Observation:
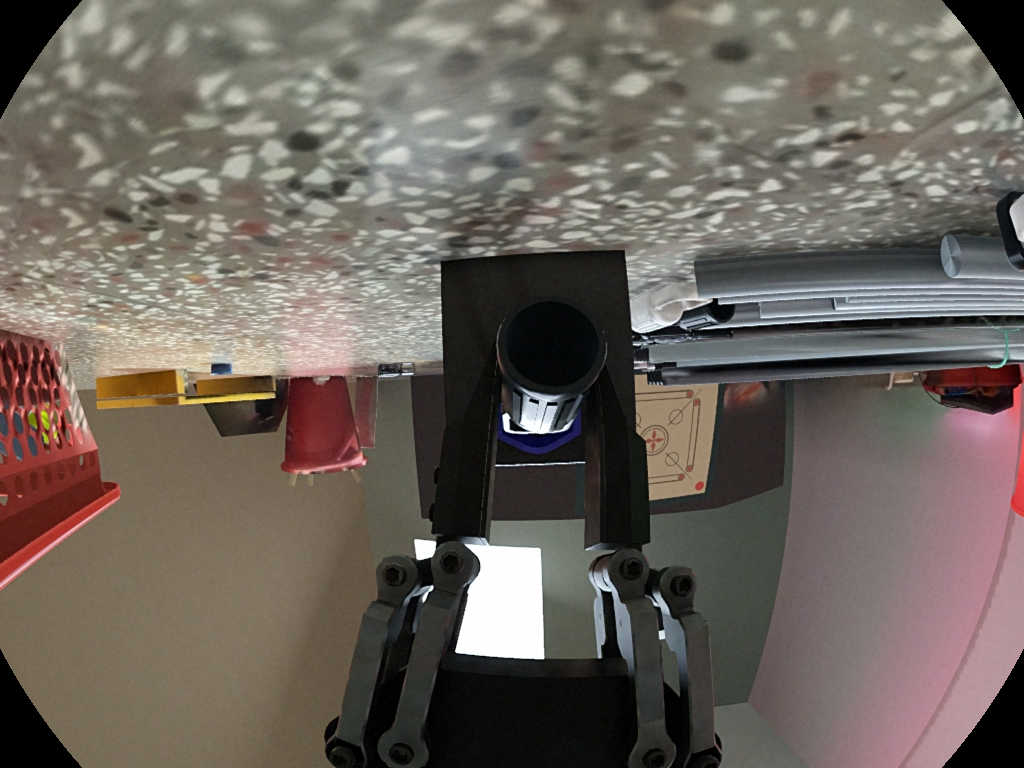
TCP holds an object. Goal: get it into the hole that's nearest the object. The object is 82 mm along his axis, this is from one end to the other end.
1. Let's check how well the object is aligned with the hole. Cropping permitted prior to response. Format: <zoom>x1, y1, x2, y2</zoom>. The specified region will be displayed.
<zoom>400, 360, 690, 650</zoom>
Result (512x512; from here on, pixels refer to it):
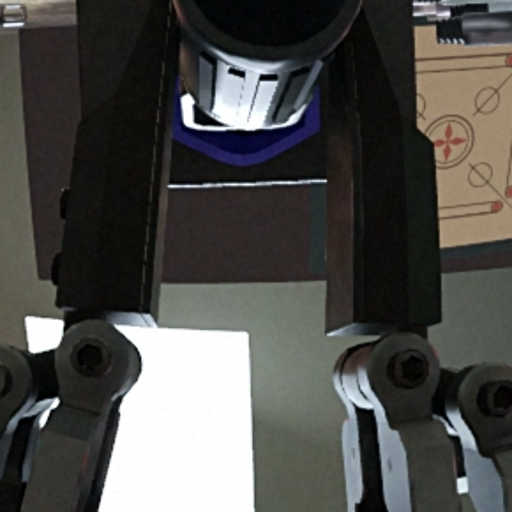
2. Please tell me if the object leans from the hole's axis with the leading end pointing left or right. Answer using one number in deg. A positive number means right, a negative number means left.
-4
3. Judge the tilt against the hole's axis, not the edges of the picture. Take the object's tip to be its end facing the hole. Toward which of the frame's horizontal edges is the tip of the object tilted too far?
Toward the bottom edge
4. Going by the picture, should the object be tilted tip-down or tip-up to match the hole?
tip-up
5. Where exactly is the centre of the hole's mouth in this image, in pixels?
(242,107)
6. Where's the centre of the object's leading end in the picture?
(239,109)
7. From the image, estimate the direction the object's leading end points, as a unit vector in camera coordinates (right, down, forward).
[0.01, 0.33, 0.94]
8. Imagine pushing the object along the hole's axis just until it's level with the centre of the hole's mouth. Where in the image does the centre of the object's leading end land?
(240,107)
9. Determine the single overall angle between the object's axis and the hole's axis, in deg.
20°
